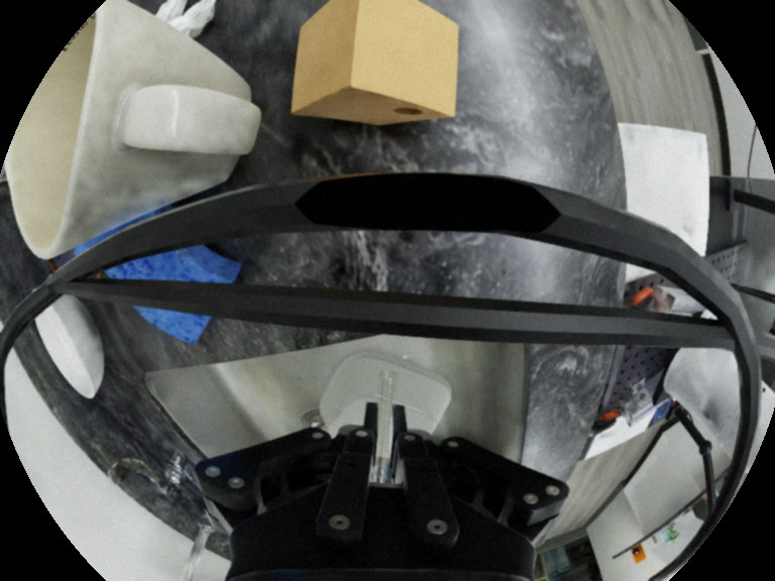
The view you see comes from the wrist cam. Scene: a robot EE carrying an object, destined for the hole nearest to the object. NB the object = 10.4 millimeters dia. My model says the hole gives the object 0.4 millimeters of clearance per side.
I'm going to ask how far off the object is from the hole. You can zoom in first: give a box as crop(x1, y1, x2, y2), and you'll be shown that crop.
crop(140, 10, 620, 490)
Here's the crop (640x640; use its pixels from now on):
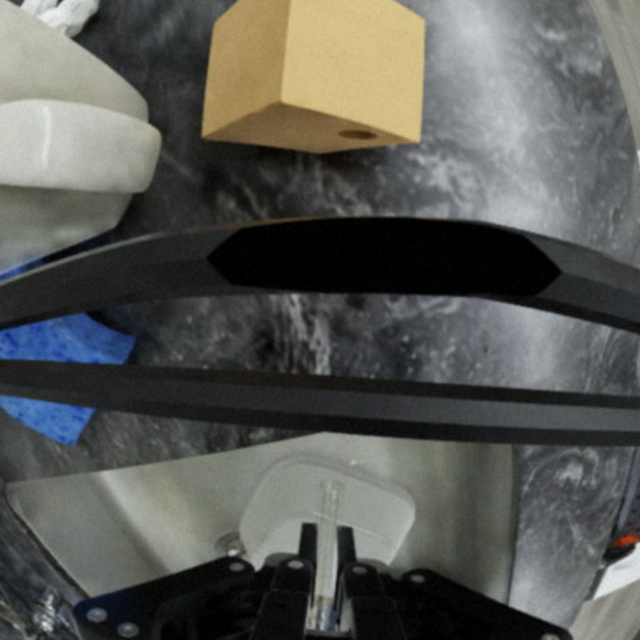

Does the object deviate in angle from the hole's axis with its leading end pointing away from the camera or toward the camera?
away

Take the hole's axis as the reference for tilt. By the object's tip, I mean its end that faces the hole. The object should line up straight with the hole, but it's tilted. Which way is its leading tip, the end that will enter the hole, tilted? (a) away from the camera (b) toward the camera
a

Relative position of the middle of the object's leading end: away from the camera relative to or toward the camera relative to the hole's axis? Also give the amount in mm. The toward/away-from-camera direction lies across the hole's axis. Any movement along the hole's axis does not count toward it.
away, 4.2 mm

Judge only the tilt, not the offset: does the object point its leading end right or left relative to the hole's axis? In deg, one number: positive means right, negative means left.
0.5

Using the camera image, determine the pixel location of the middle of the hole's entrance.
[357, 135]

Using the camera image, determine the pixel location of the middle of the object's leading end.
[332, 485]

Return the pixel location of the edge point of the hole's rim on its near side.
[358, 130]

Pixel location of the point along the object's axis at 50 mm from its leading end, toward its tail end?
[322, 577]

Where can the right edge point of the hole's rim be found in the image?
[377, 136]

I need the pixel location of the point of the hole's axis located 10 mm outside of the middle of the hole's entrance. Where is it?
[355, 167]

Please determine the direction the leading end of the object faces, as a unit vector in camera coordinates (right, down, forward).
[0.08, -0.98, -0.18]

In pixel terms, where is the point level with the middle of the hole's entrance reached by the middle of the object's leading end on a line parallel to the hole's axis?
[359, 138]

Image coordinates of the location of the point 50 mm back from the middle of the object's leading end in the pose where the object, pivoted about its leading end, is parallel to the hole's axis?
[325, 560]

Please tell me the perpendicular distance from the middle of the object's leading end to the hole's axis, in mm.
4.2 mm
